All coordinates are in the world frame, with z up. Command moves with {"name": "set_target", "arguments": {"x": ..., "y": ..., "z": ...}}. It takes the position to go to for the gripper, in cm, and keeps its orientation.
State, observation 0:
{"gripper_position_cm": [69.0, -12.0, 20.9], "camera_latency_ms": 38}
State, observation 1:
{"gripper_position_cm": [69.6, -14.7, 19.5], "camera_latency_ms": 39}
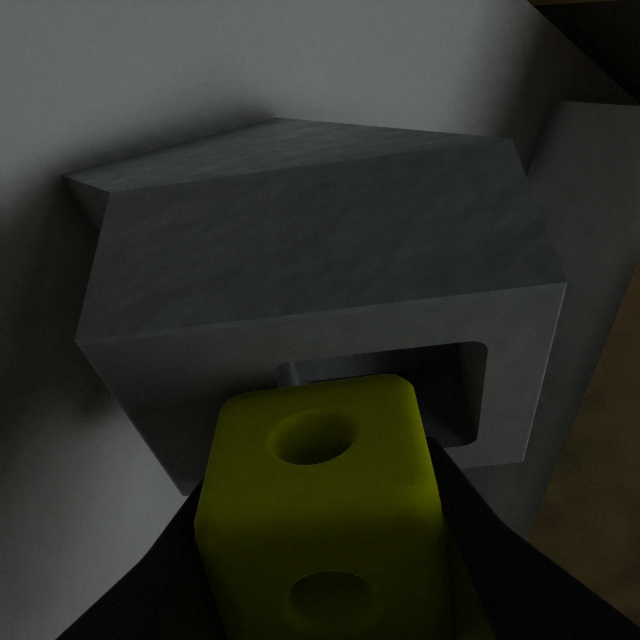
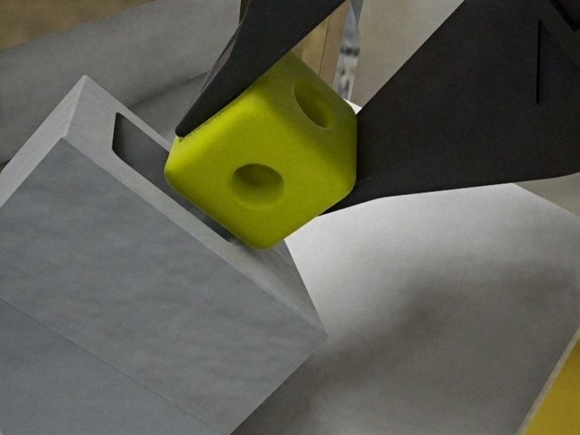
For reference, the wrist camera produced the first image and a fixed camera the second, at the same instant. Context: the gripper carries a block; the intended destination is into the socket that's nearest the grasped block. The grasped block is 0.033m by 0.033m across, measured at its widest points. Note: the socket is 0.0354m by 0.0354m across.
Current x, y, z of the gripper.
[69.6, -14.7, 19.5]
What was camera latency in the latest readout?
39 ms
